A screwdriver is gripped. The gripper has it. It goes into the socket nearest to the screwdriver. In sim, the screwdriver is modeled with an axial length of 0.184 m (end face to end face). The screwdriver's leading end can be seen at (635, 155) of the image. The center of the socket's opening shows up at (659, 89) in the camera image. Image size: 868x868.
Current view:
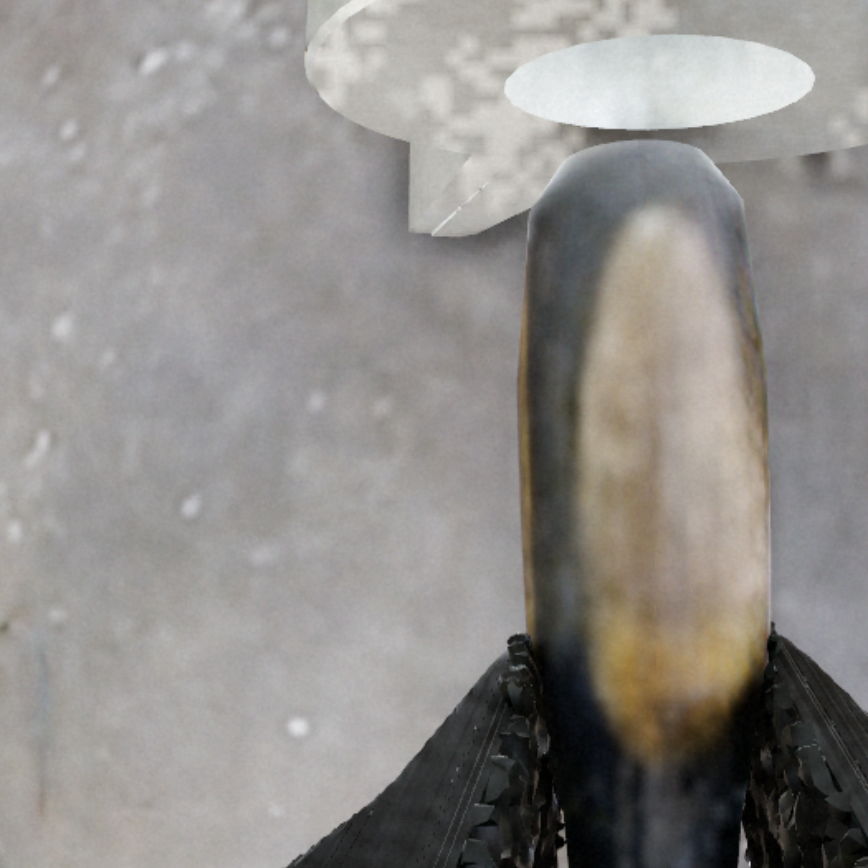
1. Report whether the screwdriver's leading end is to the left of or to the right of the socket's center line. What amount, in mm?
2.4 mm left
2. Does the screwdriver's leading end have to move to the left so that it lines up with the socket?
No
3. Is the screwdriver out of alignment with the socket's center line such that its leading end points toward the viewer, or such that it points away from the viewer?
Away
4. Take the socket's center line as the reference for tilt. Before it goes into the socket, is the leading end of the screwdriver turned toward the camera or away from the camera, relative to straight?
away
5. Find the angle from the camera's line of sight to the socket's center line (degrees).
72
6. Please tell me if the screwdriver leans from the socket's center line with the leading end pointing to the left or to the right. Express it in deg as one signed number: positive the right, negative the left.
-1
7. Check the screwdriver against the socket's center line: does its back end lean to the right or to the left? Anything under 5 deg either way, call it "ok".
ok
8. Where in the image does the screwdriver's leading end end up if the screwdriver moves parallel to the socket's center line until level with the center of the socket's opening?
(635, 135)
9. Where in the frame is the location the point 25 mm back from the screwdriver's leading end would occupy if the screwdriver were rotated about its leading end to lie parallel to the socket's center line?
(639, 405)
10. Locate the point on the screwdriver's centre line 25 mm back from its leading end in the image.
(642, 404)
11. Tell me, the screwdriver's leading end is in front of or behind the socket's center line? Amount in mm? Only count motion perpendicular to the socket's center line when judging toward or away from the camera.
15.3 mm behind
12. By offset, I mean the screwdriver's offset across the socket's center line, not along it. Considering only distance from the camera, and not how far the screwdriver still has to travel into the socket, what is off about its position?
It is too far from the camera
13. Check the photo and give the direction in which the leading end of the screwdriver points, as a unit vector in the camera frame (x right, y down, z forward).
[-0.02, -1.00, 0.07]
